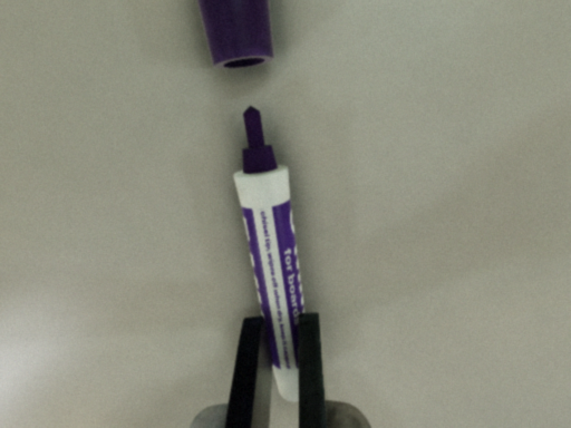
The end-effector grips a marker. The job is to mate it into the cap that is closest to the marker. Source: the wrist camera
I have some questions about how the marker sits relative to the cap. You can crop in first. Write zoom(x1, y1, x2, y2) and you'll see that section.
zoom(150, 40, 320, 210)
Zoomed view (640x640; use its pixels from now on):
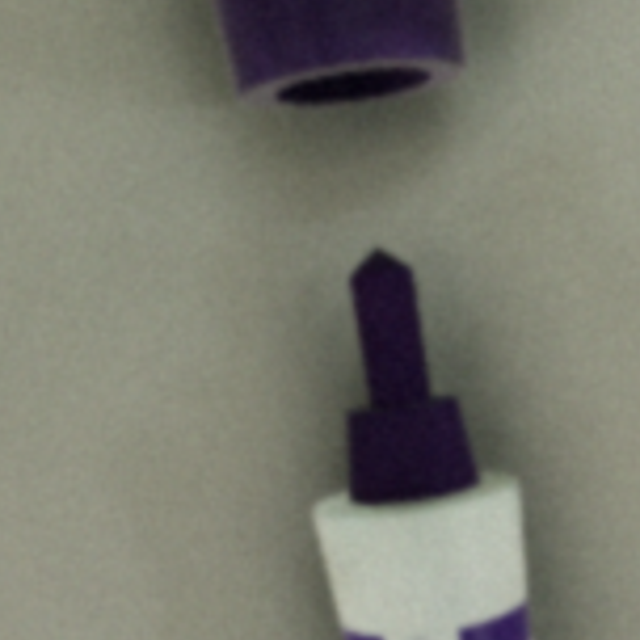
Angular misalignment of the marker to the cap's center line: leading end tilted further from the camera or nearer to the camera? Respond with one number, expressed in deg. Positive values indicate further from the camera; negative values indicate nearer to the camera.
1.3
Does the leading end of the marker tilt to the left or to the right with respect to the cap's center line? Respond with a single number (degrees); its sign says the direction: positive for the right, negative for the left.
0.7
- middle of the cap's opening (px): (353, 86)
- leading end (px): (376, 245)
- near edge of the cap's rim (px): (351, 71)
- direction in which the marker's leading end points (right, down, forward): [-0.13, -0.94, -0.32]
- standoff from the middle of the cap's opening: 10 mm
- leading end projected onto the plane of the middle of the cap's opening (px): (350, 93)
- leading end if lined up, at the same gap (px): (380, 243)
